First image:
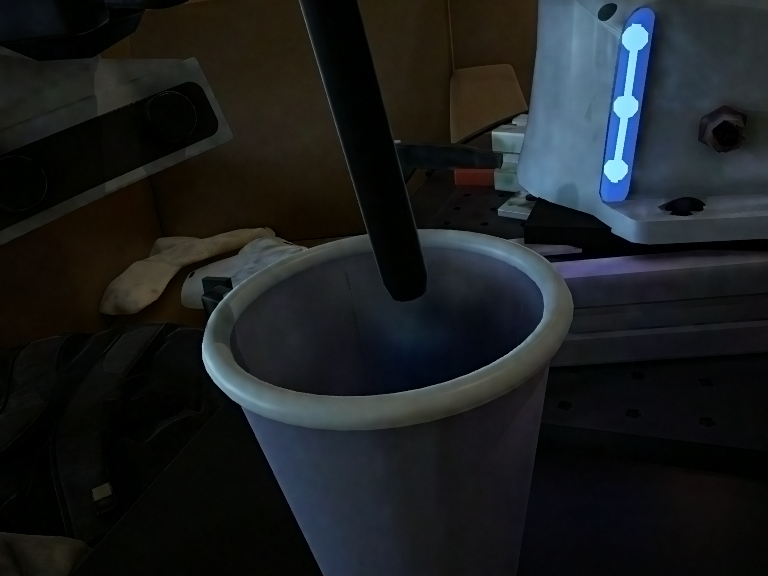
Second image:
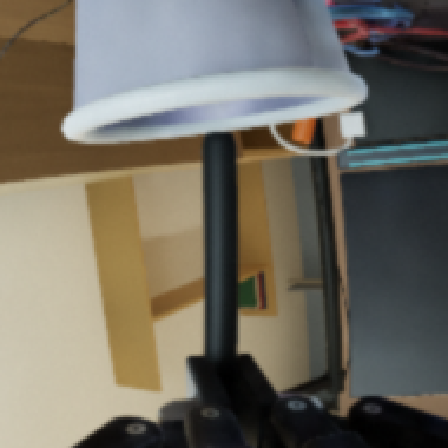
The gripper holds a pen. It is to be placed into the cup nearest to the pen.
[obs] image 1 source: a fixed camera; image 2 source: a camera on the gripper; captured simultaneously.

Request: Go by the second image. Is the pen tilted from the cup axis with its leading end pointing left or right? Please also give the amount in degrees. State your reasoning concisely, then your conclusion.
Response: Leading end at (218, 133)
50 mm back along its center line: (221, 296)
If it were straight, that would be at (238, 293)
The difference has a component of 17.1 px left
At about 3.2 px/mm, that's 17.1 / 3.2 = 5.3 mm
Its rear end leans asin(5.3 / 50) = 6° that way, so its leading end points right
Final answer: Right, 6°

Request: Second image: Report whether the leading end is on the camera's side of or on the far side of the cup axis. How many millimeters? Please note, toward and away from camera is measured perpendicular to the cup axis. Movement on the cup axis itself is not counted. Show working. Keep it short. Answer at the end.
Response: The second image: leading end at (218, 133), cup at (216, 120)
The first image: leading end at (408, 291), cup at (383, 297)
Let g be the gap along the axis, d the offset away from the second image's camera, and s the offset to the right in the second image
s ≈ 0.0 mm
In the second image it looks 4.0 mm out along the axis: 1.0 g + 0.1 d = 4.0
In the first image it looks 6.2 mm across the axis (right is positive): 0.78 d + 0.62 s = 6.2
Solving: g = 3.2 mm, d = 7.9 mm
Final answer: Far side, 7.9 mm

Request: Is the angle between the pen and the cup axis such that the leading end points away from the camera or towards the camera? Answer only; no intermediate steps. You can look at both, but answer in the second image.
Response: Away
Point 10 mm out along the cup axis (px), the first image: (377, 260)
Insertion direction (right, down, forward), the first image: [0.13, 0.88, 0.45]
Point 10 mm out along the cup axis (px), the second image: (221, 154)
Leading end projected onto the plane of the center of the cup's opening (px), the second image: (217, 123)
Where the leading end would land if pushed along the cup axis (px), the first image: (410, 303)
